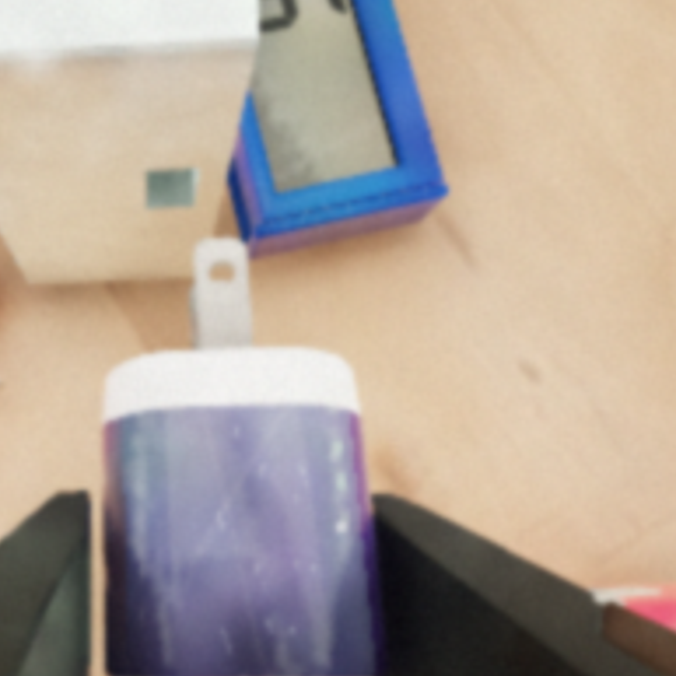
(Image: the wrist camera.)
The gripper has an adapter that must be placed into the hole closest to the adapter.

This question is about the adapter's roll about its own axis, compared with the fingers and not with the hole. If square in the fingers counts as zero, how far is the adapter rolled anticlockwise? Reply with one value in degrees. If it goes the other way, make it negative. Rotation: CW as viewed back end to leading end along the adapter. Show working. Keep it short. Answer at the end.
Across its leading end, its midline runs from [191, 263] to [239, 261]
Square in the fingers, that would run from [191, 263] to [239, 261]
So it's rolled about 0°
Answer: 0

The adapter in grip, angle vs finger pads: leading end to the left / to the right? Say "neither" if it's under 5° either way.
neither

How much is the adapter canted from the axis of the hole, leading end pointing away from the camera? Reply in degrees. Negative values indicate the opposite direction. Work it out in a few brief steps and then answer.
If it were straight, the adapter would be seen about 75° from end-on
It's seen about 65° from end-on
Its back end leans 75 - 65 = 10° nearer to the camera, so its leading end points further from the camera
Answer: 10

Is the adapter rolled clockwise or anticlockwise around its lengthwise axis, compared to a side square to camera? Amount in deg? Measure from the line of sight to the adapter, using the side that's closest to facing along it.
clockwise, 6°
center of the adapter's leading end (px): [215, 262]
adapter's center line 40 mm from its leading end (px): [233, 577]
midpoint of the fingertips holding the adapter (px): [225, 538]
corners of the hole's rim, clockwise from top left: [145, 170], [200, 167], [194, 207], [145, 209]
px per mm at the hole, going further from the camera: 2.6
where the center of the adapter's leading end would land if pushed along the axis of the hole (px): [211, 181]
